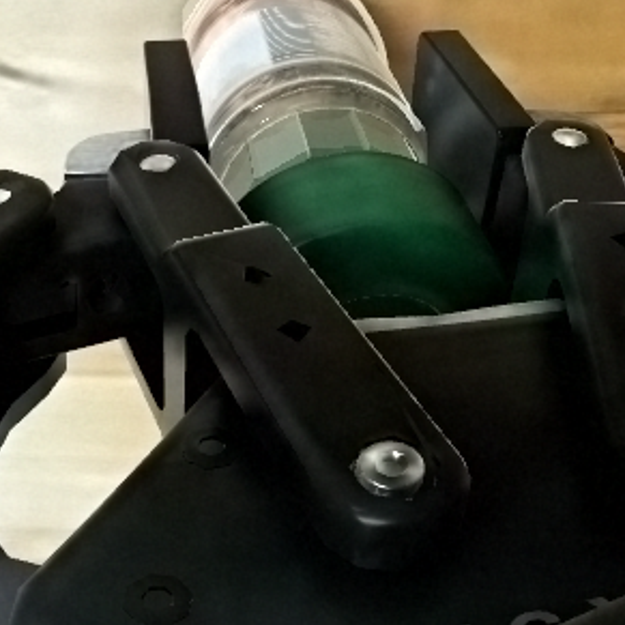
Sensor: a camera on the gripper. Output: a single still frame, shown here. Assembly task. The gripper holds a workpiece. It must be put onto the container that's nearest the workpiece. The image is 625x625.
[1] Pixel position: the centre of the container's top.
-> x=336, y=248
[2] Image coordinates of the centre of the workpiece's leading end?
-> x=341, y=265
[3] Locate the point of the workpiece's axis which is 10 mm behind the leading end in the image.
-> x=354, y=312
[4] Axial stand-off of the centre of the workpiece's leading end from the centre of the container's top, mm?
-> 8.5 mm
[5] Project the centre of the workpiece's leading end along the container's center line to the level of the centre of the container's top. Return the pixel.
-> x=332, y=236
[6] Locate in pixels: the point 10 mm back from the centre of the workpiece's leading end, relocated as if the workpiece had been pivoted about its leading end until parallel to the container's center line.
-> x=352, y=304
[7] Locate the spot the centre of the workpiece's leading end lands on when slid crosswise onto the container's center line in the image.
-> x=345, y=278
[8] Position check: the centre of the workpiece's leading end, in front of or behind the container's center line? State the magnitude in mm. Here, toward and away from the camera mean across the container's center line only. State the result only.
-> 2.2 mm in front
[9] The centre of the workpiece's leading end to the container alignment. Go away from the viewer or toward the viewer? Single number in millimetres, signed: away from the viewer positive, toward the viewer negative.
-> 2.2
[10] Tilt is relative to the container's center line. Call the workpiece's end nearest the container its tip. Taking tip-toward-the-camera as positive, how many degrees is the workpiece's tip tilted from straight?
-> 8.9 degrees
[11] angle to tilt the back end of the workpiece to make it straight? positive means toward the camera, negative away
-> +8.9°
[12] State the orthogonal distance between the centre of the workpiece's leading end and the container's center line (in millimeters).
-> 2.2
